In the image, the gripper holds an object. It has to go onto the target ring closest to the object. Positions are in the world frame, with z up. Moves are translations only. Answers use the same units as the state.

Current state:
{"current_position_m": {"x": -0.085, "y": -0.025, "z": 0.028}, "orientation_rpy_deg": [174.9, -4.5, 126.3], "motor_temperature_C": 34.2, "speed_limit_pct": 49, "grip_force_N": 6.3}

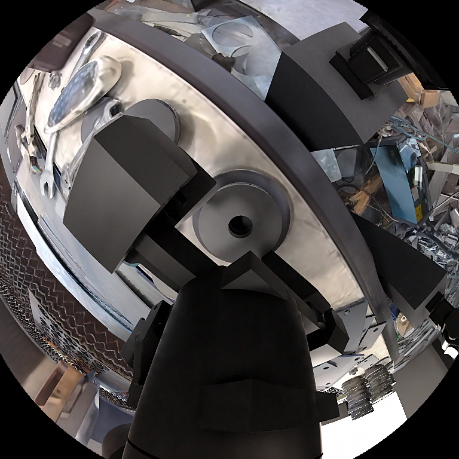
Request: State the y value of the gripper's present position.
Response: -0.025
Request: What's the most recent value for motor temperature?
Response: 34.2 C
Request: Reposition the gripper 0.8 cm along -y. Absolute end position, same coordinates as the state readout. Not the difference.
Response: {"x": -0.085, "y": -0.033, "z": 0.028}
